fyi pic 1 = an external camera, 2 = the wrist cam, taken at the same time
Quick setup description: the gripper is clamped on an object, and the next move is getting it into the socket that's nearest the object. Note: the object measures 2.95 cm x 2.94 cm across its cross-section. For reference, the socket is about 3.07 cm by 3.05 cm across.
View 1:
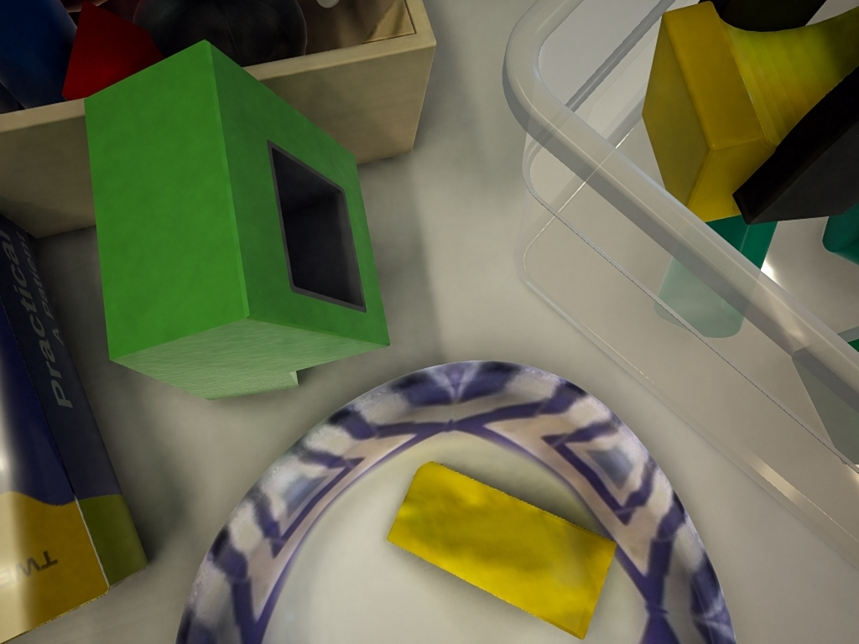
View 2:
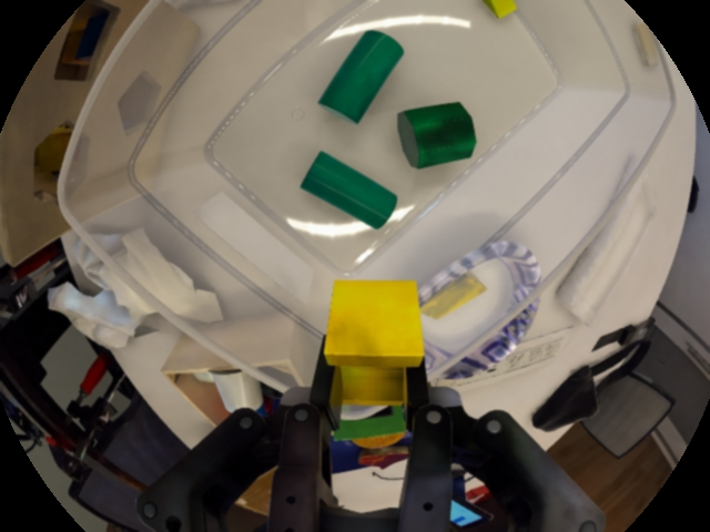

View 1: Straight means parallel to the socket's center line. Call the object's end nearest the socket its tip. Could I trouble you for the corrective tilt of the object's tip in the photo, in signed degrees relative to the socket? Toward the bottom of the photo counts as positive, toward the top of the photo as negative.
+6°

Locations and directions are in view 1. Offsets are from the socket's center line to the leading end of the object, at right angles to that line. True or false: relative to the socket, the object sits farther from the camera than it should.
True

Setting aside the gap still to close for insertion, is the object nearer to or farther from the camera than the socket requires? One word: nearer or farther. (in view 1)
farther

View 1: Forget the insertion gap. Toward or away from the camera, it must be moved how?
Toward the camera

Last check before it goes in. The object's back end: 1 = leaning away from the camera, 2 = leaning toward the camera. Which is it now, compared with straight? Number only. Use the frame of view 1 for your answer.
1

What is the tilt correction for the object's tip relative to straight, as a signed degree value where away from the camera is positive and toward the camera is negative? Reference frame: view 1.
+10°

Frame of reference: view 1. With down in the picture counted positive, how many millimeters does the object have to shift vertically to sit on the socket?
-2.7 mm

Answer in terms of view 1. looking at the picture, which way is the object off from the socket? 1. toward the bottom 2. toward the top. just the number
1

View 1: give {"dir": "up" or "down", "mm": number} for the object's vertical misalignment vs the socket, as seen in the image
{"dir": "down", "mm": 2.7}
